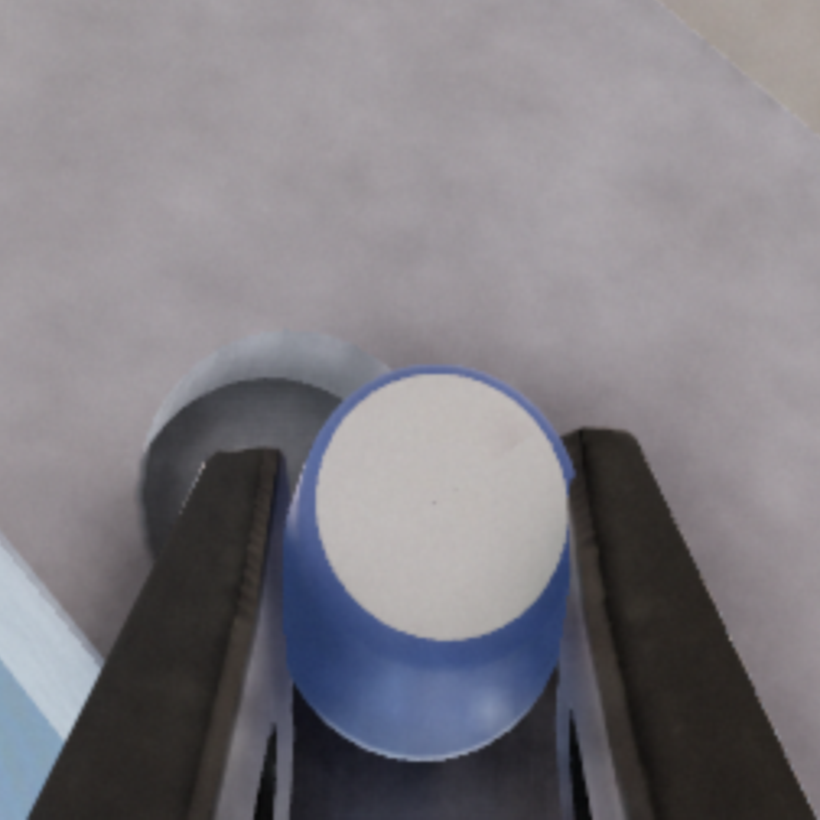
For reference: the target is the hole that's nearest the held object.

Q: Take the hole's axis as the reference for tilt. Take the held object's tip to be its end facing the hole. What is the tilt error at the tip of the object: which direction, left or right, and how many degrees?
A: Right, 10.0°

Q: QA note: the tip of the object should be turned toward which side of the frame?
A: Left

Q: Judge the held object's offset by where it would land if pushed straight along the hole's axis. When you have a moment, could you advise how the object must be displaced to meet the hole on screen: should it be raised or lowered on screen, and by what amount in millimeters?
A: Raised, 9.0 mm

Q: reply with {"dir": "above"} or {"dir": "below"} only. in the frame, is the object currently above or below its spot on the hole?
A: {"dir": "below"}

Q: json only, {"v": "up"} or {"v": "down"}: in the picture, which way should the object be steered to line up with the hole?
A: {"v": "up"}

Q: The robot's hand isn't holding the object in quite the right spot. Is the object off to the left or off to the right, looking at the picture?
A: It's off to the right.

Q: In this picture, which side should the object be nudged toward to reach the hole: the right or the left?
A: It should be nudged toward the left.

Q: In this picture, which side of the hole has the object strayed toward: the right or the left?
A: It has strayed toward the right.
